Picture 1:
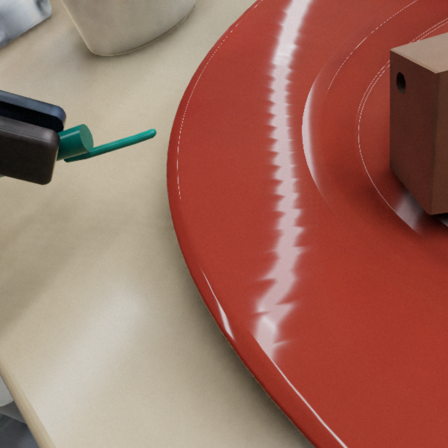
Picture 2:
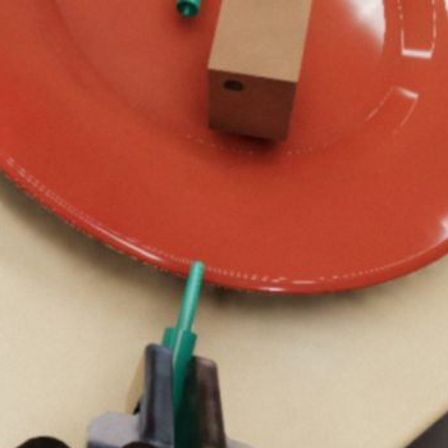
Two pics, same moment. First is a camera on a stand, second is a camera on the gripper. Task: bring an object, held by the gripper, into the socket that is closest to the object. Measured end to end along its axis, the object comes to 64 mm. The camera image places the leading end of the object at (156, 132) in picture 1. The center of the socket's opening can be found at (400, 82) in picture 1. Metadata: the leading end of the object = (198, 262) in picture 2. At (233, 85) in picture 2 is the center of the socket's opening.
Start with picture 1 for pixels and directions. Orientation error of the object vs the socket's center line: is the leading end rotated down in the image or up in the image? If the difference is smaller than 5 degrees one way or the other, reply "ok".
ok
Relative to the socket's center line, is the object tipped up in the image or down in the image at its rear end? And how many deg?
2 degrees down
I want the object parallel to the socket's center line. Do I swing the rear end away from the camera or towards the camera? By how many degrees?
2 degrees towards
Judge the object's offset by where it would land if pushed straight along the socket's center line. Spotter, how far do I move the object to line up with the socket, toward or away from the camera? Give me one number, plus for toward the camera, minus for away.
-2.3 mm
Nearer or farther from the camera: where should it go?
farther
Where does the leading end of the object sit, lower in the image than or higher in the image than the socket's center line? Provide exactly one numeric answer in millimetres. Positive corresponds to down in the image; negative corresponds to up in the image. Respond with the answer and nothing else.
-4.2
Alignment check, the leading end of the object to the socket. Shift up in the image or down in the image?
Down
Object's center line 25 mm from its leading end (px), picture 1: (87, 153)
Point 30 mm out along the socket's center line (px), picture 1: (275, 115)
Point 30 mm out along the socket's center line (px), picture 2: (217, 166)
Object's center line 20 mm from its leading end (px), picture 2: (183, 327)
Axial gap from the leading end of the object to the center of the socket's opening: 64.5 mm
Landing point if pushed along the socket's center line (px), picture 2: (237, 77)
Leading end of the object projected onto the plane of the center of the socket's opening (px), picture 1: (402, 64)
